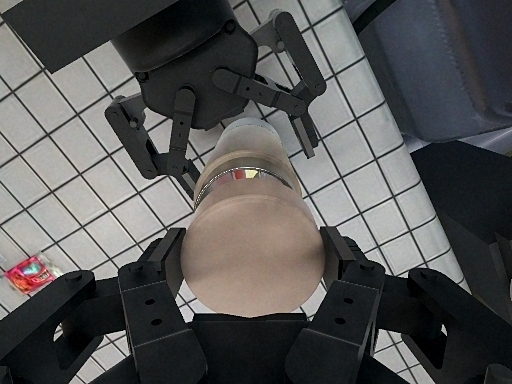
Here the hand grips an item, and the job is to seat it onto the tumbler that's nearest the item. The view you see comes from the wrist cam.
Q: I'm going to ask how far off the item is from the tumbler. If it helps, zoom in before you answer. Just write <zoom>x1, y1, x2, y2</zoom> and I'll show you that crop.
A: <zoom>140, 120, 350, 330</zoom>
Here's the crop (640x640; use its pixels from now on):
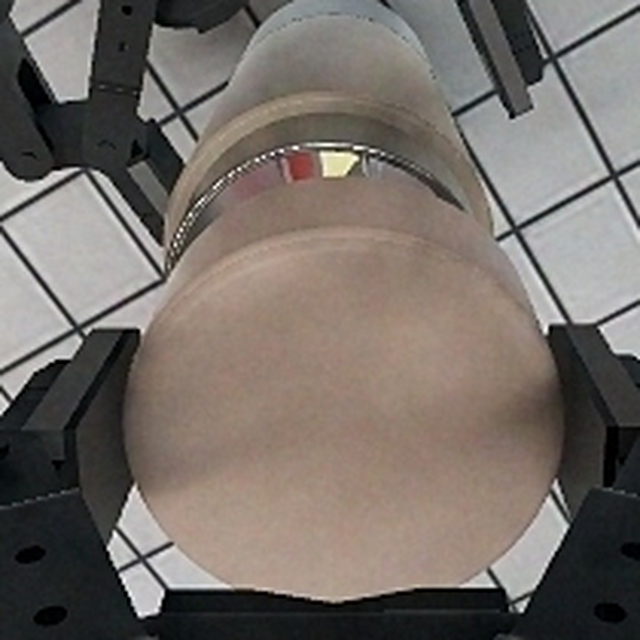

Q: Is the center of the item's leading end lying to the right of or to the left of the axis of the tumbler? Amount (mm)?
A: 3 mm right

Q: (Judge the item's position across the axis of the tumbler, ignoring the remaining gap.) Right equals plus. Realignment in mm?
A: -3 mm

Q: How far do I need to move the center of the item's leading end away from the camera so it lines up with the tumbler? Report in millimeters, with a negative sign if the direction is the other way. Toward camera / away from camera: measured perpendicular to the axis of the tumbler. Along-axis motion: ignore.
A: -7

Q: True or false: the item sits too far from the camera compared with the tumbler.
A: True
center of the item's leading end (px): (345, 356)
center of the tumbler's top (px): (327, 299)
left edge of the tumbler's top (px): (160, 297)
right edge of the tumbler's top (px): (493, 302)
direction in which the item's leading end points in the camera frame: [0.00, -0.34, 0.94]
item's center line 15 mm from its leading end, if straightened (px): (345, 403)
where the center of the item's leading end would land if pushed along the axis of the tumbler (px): (345, 335)
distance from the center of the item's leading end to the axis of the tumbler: 7 mm
